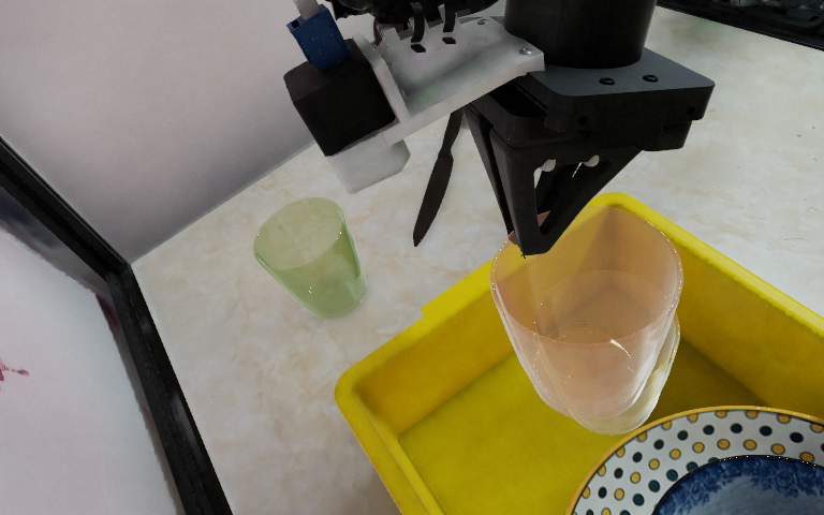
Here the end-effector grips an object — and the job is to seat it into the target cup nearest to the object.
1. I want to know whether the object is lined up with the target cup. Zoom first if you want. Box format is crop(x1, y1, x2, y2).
crop(390, 155, 750, 515)
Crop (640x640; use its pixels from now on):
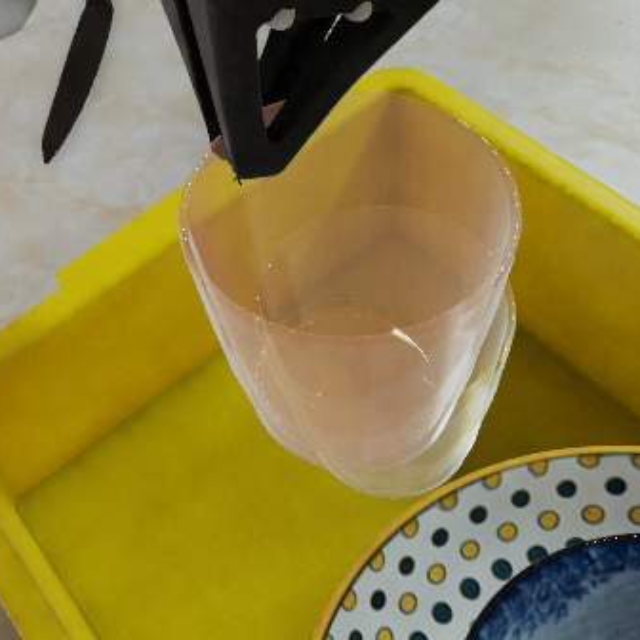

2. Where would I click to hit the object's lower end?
(349, 383)

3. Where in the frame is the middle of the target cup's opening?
(379, 302)

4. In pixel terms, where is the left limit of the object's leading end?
(250, 384)

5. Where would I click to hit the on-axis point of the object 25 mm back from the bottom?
(347, 341)

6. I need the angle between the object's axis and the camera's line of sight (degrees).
30

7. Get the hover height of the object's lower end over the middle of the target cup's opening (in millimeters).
2

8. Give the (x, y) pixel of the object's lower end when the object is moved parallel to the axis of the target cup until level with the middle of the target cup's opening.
(349, 387)

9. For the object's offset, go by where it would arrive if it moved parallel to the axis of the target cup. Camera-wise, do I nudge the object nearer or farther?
farther

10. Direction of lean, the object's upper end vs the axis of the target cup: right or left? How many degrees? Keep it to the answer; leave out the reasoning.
2 deg right

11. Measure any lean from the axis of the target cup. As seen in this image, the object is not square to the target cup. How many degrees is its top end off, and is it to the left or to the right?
2 degrees, to the right

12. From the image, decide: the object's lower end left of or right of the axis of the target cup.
Left

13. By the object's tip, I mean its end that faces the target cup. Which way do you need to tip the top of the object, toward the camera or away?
toward

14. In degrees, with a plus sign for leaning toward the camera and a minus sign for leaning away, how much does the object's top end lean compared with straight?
-2°
